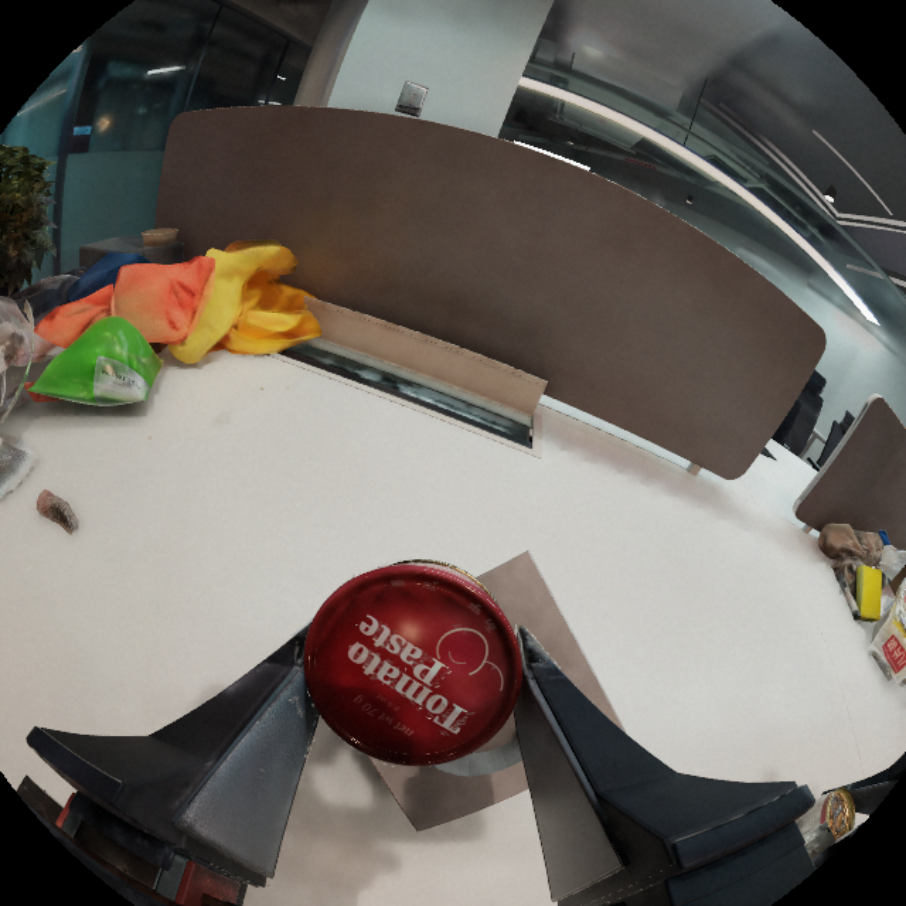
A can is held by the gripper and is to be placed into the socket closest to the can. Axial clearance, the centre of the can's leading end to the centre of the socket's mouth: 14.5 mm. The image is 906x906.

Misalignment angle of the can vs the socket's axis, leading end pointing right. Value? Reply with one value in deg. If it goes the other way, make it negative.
0
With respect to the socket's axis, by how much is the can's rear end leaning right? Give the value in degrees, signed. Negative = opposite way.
0
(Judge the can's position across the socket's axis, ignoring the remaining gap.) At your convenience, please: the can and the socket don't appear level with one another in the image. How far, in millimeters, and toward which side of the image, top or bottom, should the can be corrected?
Toward the bottom, 28 mm
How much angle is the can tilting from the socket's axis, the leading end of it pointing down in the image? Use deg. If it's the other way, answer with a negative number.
-6
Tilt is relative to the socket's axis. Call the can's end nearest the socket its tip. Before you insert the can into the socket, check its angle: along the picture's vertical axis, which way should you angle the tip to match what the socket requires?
Down
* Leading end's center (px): x=422, y=640
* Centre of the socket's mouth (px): x=475, y=710
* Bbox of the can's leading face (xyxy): [341, 559, 505, 715]
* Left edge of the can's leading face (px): x=340, y=636
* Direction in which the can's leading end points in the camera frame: [0.00, 0.27, 0.96]
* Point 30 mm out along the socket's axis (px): x=481, y=737
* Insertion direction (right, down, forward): [0.00, 0.38, 0.93]
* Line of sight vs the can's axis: 13 degrees
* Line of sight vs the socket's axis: 17 degrees
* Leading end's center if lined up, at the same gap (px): x=478, y=721
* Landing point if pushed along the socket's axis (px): x=425, y=636
